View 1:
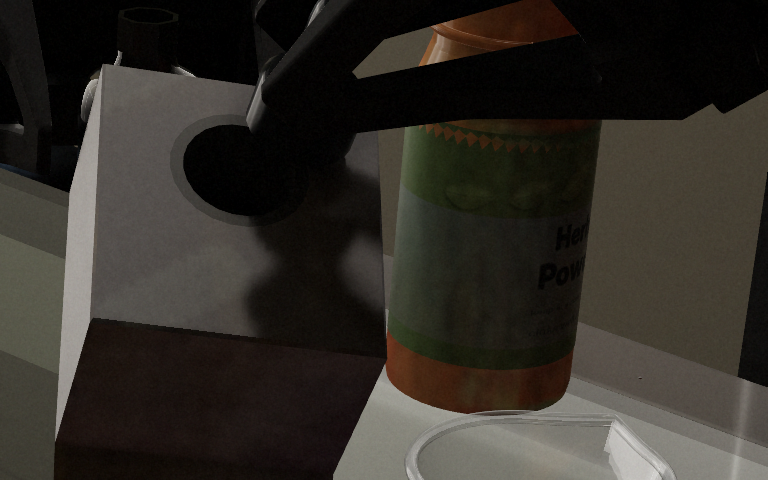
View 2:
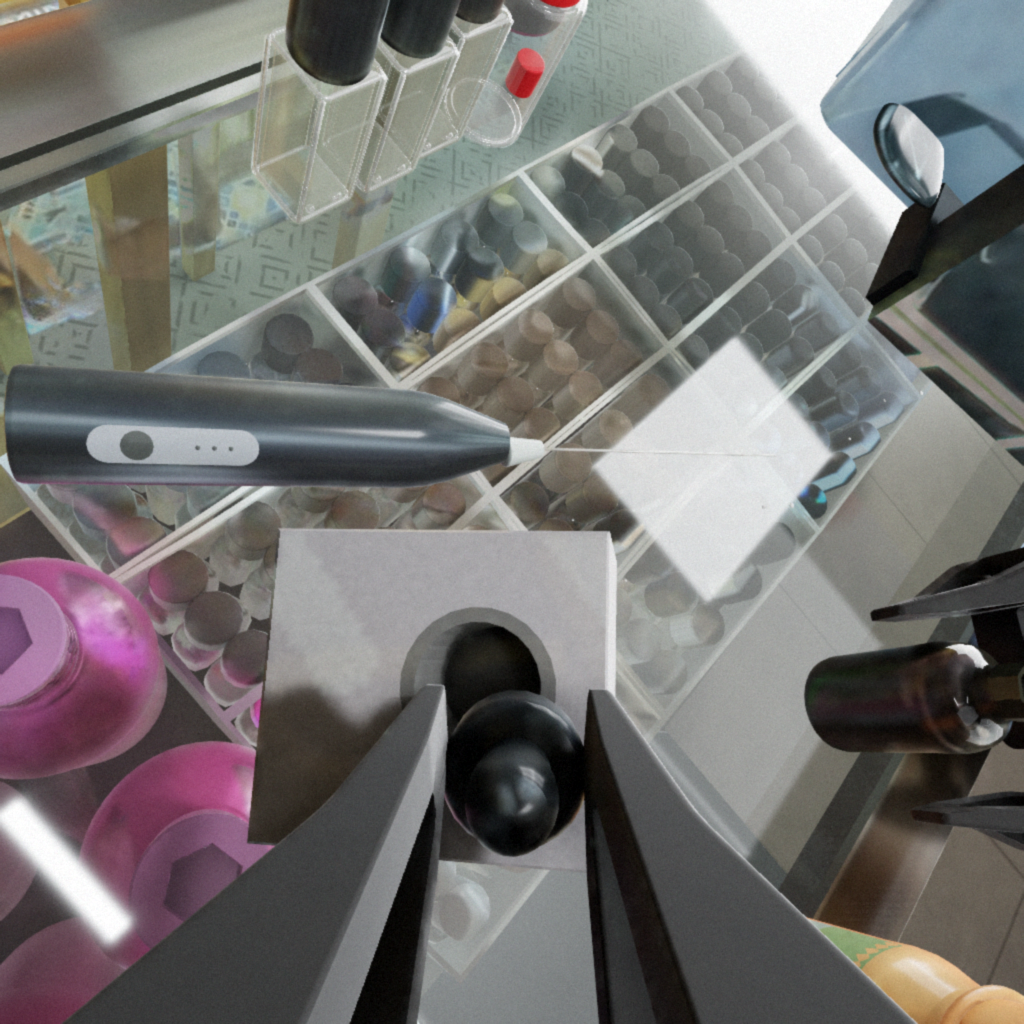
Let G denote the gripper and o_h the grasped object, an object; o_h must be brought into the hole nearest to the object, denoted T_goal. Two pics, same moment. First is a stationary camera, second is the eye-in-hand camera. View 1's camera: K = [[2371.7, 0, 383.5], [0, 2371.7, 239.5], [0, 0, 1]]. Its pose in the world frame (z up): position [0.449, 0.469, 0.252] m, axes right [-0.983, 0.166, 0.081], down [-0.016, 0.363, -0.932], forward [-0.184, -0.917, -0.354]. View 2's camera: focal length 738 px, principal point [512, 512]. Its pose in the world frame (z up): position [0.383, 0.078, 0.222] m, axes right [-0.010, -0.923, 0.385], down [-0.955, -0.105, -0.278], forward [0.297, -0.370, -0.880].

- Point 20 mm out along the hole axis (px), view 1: [261, 105]

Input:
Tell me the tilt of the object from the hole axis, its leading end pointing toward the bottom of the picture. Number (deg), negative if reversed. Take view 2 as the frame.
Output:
-4
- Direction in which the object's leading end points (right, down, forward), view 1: [-0.31, 0.69, 0.66]

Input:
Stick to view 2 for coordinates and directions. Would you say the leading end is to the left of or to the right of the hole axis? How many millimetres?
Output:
Right, 8 mm
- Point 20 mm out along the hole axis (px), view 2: [447, 692]
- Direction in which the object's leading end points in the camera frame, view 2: [0.02, 0.13, 0.99]
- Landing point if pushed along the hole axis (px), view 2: [520, 754]

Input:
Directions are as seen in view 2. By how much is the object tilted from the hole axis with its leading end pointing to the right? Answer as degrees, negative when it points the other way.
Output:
-8

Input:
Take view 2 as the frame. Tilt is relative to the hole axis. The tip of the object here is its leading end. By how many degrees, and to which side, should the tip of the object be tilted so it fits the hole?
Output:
8° to the right
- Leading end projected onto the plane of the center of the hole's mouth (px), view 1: [292, 145]

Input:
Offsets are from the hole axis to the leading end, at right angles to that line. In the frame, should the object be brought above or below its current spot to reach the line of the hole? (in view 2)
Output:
Above
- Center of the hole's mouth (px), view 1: [239, 169]
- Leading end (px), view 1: [298, 130]
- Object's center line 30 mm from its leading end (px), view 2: [511, 806]
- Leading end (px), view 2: [515, 757]
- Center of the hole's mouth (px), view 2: [476, 687]

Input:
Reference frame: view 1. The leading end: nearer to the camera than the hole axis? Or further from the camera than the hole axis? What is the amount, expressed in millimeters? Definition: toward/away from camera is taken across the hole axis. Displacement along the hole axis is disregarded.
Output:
Further, 11 mm

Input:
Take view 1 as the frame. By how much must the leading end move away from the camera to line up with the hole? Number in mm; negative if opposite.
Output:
-11
